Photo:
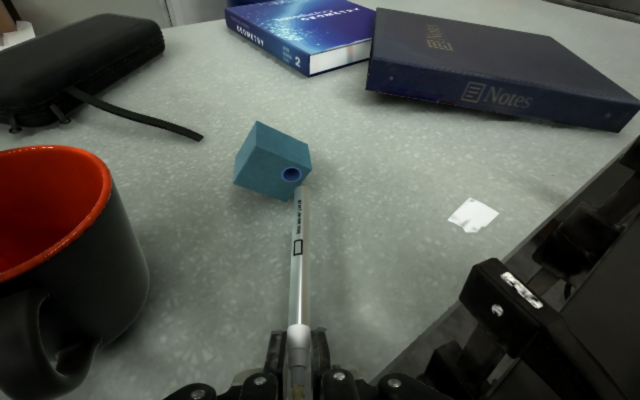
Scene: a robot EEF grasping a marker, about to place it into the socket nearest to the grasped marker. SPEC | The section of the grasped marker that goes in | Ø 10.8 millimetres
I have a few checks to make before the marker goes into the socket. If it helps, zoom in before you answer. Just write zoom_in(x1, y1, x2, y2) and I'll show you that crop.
zoom_in(250, 130, 350, 230)
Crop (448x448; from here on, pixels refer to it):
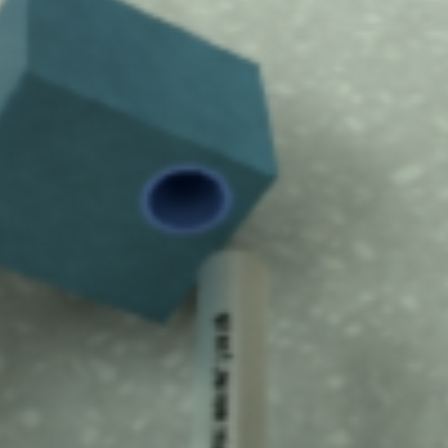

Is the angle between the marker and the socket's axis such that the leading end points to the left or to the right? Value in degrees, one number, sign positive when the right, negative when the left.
6

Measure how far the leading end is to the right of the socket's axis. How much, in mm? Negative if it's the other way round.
6

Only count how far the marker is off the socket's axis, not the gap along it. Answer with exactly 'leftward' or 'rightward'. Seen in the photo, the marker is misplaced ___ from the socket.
rightward

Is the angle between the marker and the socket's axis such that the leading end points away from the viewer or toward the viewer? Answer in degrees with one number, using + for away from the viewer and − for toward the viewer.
1

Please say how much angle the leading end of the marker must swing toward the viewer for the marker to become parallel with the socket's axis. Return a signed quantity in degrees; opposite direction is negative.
1

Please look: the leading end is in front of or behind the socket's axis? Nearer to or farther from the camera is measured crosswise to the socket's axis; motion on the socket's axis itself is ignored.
in front
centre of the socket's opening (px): [186, 200]
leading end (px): [233, 270]
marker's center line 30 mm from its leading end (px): [230, 414]
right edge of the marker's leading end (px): [267, 269]
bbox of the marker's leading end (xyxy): [198, 245, 267, 295]
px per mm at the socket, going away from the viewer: 4.6
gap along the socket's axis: 21 mm
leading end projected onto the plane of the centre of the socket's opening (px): [222, 186]
